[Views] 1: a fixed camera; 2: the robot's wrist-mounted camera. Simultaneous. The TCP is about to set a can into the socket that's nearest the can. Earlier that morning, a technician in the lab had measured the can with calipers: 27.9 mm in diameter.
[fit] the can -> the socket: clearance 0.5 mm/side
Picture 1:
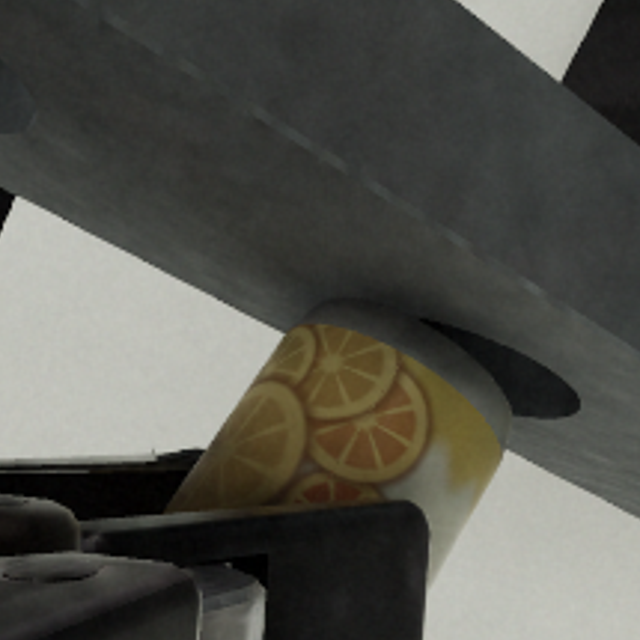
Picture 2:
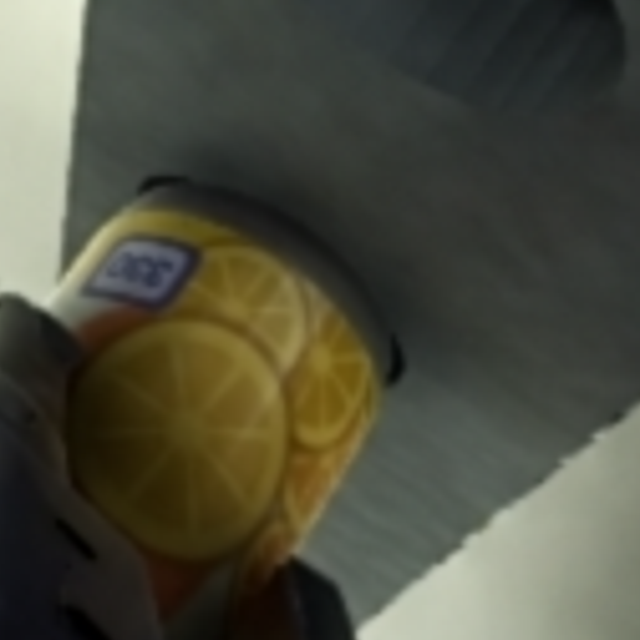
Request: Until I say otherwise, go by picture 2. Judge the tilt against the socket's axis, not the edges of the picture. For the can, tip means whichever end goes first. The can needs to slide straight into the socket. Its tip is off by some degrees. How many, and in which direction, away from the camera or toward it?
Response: 14 degrees, away from the camera.
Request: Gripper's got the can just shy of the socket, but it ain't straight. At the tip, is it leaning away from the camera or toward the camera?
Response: Away
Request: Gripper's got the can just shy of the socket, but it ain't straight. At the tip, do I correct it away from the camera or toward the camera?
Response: Toward
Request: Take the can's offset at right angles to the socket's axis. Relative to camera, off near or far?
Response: Near
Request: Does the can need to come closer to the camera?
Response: No.
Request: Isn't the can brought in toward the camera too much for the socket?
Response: Yes
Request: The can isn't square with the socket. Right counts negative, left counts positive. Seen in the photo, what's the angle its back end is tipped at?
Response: -2°
